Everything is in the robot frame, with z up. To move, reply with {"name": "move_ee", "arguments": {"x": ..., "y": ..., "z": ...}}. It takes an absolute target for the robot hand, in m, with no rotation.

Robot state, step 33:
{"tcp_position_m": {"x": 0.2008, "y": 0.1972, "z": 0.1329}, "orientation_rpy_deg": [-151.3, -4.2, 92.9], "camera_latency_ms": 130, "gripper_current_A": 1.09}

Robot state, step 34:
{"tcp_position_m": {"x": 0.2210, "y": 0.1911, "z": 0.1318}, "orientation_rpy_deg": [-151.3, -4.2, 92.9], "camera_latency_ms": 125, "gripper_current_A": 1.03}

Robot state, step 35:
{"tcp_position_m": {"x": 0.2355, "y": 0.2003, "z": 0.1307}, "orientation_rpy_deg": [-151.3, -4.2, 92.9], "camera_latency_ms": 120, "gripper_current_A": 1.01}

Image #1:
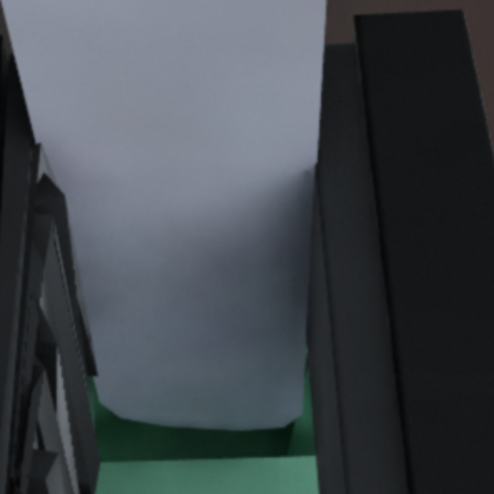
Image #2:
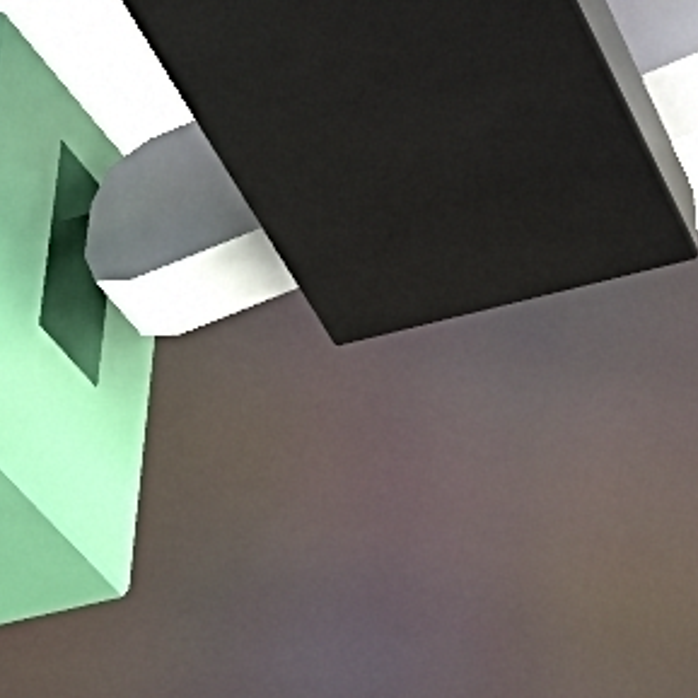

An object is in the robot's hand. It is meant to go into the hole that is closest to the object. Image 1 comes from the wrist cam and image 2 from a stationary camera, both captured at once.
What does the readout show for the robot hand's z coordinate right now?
0.1307

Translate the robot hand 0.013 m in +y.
{"name": "move_ee", "arguments": {"x": 0.2355, "y": 0.2133, "z": 0.1307}}
